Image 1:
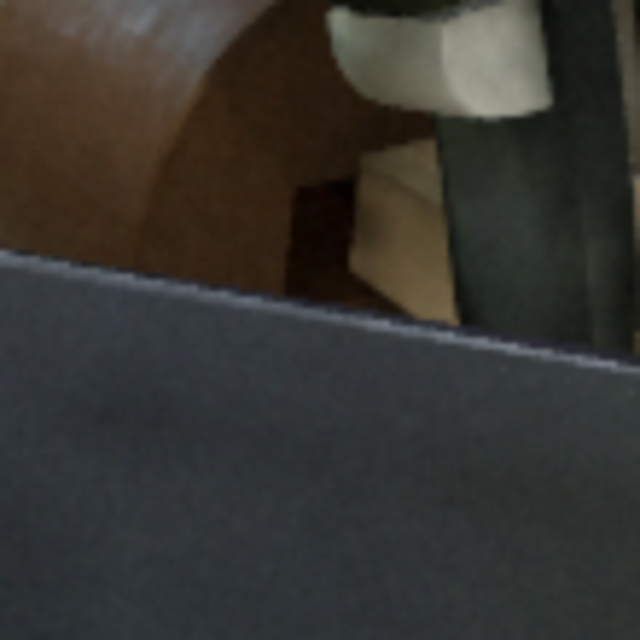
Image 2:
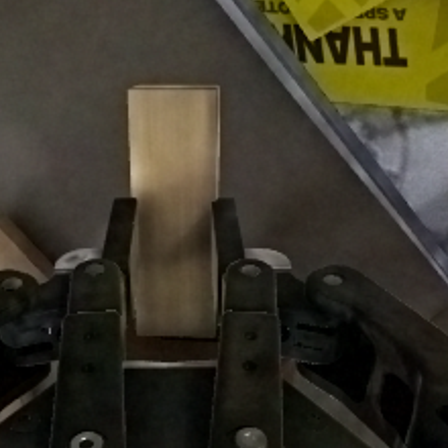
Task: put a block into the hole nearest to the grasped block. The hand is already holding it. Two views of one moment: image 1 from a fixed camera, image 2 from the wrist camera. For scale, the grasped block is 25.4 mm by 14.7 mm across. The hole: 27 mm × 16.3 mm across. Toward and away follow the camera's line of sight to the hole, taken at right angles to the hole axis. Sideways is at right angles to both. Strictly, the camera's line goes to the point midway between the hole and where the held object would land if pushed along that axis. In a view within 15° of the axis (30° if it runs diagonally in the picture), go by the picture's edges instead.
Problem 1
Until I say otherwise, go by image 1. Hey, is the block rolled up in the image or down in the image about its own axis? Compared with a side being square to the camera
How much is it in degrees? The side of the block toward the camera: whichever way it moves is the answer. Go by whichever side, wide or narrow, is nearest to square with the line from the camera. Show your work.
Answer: Across its leading end, its midline runs from (431, 247) to (442, 133)
Square to the camera, that would run from (405, 245) to (468, 136)
So it's rolled about 34° down in the image
So: Down, 34°
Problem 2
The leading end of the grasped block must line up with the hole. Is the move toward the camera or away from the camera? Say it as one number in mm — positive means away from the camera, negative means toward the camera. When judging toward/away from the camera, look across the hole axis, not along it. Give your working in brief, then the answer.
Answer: Image 1: leading end at (437, 191), hole at (379, 233)
Image 2: leading end at (177, 327), hole at (195, 330)
Let g be the gap along the axis, d the offset away from image 1's camera, and s the offset downward in image 1
s ≈ -7.8 mm
In image 1 it looks 3.1 mm out along the axis: 0.72 g + 0.7 d + 0.02 s = 3.1
In image 2 it looks -5.9 mm across the axis (right is positive): -0.77 d + 0.64 s = -5.9
Solving: g = 3.4 mm, d = 1.2 mm
So: -1.2
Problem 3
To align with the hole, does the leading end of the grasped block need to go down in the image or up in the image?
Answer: Down
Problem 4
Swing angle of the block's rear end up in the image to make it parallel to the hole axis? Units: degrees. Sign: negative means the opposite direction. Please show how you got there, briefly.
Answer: Leading end at (437, 191)
10 mm back along its center line: (492, 225)
If it were straight, that would be at (491, 224)
The difference has a component of 0.3 px down in the image
At about 8.9 px/mm, that's 0.3 / 8.9 = 0.0 mm
Its rear end leans asin(0.0 / 10) = 0° that way
So: 0
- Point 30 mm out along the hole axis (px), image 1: (544, 345)
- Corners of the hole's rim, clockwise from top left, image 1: (294, 187), (473, 152), (456, 275), (280, 317)
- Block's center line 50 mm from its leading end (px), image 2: (175, 177)
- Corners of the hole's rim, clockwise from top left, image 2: (160, 317), (237, 322), (234, 343), (152, 338)
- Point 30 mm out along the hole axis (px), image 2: (196, 246)
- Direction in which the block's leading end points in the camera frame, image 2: [0.01, 0.94, 0.33]
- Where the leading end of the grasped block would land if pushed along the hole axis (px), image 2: (177, 336)
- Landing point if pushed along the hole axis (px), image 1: (419, 180)
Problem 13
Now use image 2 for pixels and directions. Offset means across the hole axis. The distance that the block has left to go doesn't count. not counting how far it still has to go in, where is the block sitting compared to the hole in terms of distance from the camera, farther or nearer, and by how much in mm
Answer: nearer, 5.2 mm
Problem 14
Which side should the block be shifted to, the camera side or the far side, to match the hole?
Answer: The far side, 5.2 mm.
